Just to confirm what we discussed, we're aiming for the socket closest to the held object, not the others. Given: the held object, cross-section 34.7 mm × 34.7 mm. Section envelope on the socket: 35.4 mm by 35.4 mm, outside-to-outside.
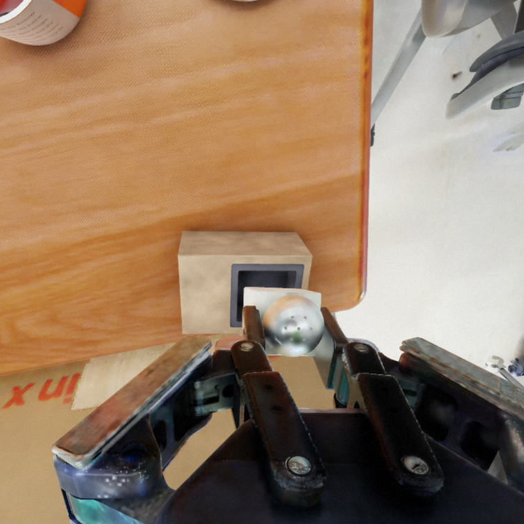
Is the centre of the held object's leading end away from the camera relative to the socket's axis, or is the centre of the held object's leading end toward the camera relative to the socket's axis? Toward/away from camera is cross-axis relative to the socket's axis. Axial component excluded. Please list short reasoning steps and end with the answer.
Leading end at [271, 316], socket at [265, 297]
Gap along the axis ≈ 13.3 mm
Pushed straight in, it lands at [268, 306]
Its miss has a component of 9.6 px away from the camera
Scale that way ≈ 1.39 px/mm
Offset = 9.6 / 1.39 = 6.9 mm
Answer: Away
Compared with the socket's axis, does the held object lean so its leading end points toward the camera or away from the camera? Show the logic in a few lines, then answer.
Leading end at [271, 316]
50 mm back along its center line: [285, 322]
If it were straight, that would be at [287, 367]
The difference has a component of 36.9 px toward the camera
At about 1.69 px/mm, that's 36.9 / 1.69 = 21.8 mm
Its tail end leans asin(21.8 / 50) = 26° that way, so its leading end points away from the camera
Answer: Away
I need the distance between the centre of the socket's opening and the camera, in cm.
22.6 cm
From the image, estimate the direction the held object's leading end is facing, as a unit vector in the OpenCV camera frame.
[-0.04, -0.10, 0.99]
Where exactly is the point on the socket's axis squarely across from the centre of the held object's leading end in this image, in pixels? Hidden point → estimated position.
[268, 307]
